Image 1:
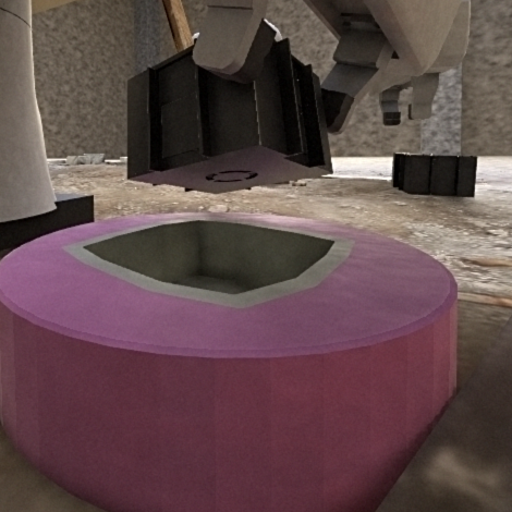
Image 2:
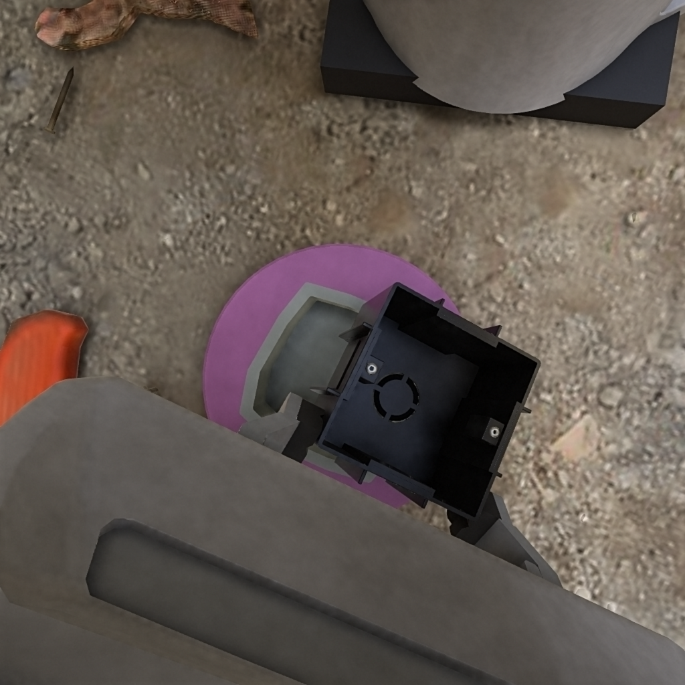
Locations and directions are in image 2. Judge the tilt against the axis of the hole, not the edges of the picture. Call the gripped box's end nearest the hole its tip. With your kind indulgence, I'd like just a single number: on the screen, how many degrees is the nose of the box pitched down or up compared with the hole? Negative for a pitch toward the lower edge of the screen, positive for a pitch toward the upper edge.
-5.5°
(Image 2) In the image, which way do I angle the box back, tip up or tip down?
Tip up
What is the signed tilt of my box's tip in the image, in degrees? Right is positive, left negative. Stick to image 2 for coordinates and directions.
-15.2°
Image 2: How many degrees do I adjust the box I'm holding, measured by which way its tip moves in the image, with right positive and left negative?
15.2°
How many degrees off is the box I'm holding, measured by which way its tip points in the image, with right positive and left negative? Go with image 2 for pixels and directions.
-15.2°
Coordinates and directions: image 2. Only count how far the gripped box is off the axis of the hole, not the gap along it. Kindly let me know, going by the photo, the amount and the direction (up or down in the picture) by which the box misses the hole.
Down, 4.4 mm
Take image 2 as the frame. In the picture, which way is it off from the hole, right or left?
right
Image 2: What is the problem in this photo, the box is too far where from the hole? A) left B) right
B
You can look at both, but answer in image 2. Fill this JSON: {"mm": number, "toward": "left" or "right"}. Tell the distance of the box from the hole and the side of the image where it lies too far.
{"mm": 27.5, "toward": "right"}
